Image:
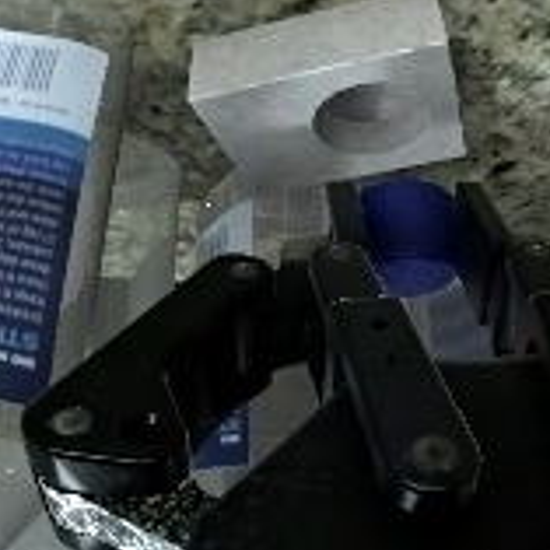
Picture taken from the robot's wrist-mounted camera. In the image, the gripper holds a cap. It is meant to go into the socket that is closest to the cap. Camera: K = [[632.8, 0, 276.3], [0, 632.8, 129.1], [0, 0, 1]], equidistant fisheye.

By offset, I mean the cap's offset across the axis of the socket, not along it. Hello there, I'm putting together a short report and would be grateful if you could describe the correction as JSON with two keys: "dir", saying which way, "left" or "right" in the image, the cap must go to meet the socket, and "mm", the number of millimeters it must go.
{"dir": "left", "mm": 5.1}
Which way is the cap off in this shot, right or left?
It's off to the right.
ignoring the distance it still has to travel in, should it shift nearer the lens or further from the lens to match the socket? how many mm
further from the lens, 3.8 mm
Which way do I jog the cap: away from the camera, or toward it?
away
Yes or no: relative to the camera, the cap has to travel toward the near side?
No
